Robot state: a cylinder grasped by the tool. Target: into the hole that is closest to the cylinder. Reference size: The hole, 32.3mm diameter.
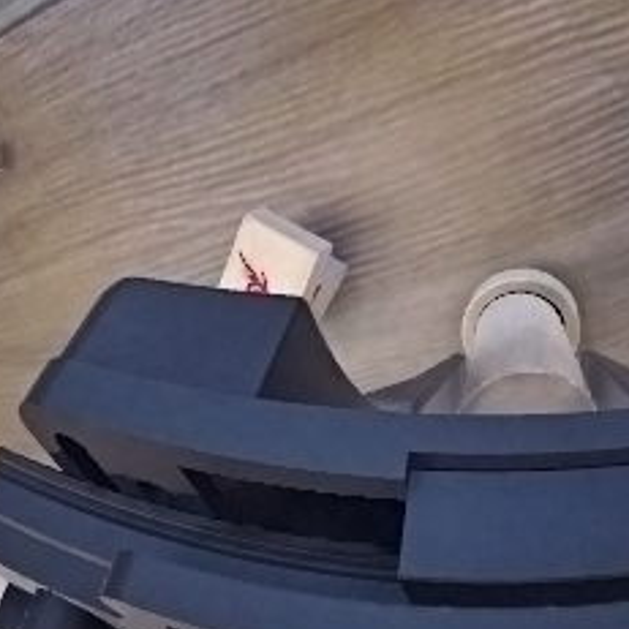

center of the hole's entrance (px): (520, 334)
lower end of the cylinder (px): (519, 334)
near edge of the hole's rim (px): (524, 290)
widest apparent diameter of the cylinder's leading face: 87 px
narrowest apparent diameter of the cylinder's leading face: 80 px
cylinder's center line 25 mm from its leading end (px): (520, 353)
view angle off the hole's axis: 20.8 degrees

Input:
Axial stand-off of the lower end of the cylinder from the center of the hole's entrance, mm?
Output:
Can't tell exactly at this size: probably 1 to 24 mm. A closer look would settle it.
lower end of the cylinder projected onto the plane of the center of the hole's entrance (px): (519, 329)
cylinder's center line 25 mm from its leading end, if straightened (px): (516, 361)

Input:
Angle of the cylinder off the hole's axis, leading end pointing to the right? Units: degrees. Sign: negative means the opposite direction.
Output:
-2.5

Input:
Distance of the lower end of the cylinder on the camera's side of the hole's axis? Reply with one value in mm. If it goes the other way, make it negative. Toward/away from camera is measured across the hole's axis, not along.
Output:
1.6

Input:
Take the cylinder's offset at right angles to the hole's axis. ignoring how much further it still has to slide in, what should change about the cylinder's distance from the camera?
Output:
make it farther

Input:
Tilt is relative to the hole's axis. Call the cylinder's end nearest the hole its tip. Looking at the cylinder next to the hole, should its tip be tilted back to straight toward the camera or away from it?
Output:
Its tip should be tilted back toward the camera.

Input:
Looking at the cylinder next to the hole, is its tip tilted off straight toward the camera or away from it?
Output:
Its tip is tilted off away from the camera.
